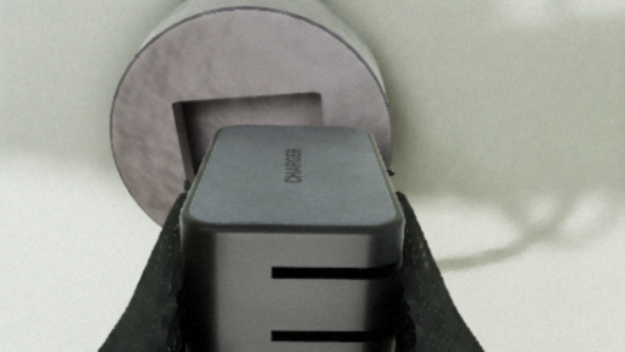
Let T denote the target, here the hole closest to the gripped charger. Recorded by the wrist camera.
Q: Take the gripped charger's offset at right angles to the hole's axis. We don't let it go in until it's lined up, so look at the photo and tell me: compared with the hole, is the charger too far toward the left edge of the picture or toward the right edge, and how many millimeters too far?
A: Toward the right edge, 12.3 mm
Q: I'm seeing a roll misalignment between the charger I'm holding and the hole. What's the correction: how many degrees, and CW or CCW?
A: 5.7° CCW
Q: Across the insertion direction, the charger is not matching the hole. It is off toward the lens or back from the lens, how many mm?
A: Toward the lens, 3.2 mm.
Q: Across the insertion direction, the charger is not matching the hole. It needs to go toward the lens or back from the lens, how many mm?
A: Back from the lens, 3.2 mm.
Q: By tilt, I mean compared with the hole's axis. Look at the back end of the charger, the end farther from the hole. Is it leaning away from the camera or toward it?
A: Toward it
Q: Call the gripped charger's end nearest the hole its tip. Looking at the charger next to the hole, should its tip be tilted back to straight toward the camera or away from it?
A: Its tip should be tilted back toward the camera.
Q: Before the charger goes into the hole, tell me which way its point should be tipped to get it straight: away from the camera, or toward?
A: Toward
